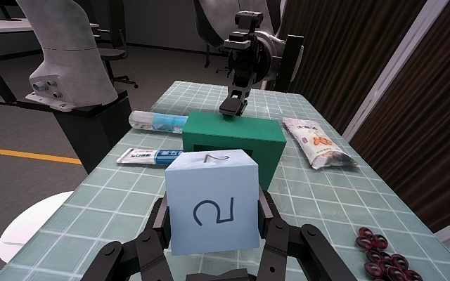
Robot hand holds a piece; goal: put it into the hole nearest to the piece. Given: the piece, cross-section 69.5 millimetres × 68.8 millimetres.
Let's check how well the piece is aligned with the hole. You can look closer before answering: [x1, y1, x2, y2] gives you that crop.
[140, 101, 320, 281]
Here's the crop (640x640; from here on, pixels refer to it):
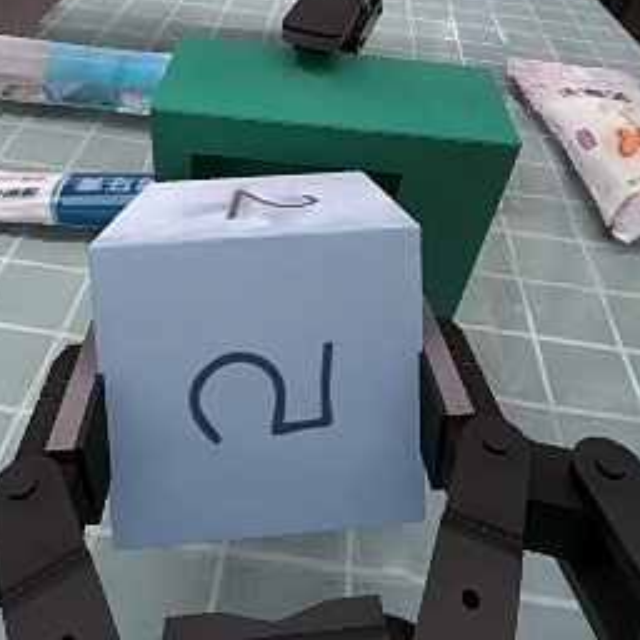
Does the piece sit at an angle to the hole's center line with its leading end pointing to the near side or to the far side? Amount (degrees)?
Far side, 30 deg
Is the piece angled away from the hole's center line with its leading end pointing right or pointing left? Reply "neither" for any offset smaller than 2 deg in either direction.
Left
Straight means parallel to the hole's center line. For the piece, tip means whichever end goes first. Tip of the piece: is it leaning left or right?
Left.
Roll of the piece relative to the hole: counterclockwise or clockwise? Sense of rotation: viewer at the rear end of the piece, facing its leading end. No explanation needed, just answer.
Counterclockwise
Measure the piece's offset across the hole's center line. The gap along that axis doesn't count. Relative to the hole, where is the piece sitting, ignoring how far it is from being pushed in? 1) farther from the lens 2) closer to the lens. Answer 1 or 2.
2
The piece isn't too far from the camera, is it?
No, it isn't.
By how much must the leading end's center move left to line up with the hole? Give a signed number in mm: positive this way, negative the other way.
-7.6
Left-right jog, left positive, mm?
-7.6 mm
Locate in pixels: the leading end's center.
(262, 278)
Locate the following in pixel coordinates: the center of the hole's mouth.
(288, 237)
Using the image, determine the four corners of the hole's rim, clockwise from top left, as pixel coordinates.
(190, 153), (402, 173), (368, 306), (194, 290)
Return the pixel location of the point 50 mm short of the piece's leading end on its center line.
(264, 347)
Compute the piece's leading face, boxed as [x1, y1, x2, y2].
[149, 170, 369, 384]
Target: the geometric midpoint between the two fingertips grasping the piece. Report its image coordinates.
(263, 335)
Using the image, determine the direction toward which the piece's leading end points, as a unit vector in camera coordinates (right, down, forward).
[-0.07, -0.11, 0.99]
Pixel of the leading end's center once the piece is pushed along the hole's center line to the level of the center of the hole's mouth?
(268, 229)
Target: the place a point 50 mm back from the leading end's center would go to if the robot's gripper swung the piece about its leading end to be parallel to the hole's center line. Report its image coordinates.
(244, 426)
